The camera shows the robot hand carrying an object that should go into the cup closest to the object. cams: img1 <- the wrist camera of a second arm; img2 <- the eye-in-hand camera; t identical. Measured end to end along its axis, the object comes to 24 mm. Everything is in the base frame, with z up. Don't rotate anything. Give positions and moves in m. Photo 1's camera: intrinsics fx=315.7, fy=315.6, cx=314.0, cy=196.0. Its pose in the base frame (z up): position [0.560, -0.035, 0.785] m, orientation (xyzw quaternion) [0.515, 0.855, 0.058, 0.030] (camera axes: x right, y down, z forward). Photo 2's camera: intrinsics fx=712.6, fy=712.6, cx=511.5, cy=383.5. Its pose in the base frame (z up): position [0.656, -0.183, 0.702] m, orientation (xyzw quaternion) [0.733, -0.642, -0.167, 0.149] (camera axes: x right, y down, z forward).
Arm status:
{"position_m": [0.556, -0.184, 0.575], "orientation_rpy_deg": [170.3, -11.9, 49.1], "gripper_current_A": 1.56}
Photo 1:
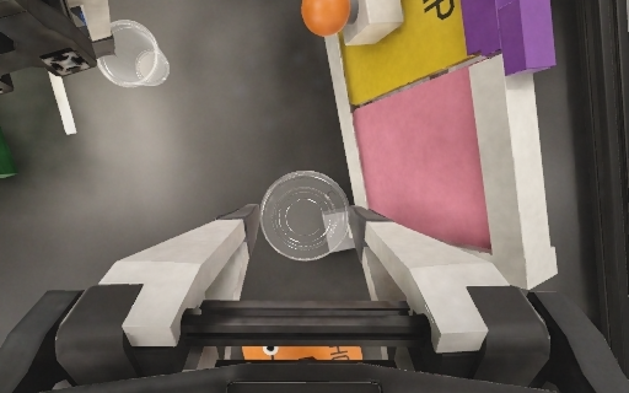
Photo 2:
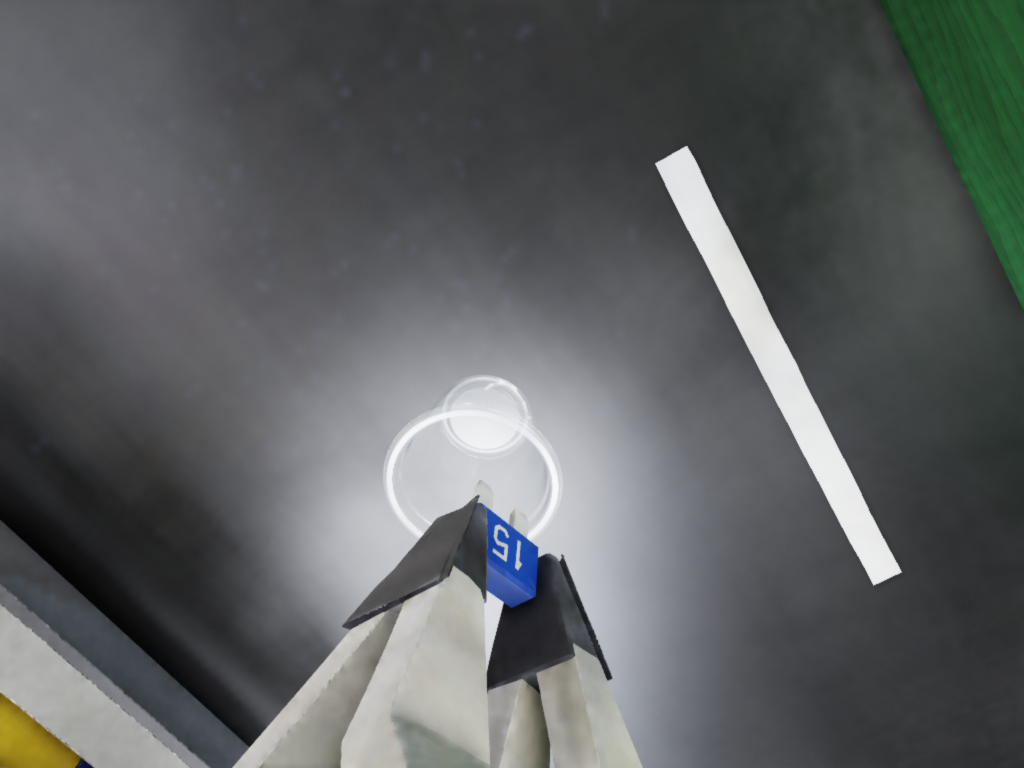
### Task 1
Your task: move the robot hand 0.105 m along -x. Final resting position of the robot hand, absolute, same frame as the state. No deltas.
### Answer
[0.451, -0.184, 0.575]
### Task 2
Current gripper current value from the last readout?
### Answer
1.56 A
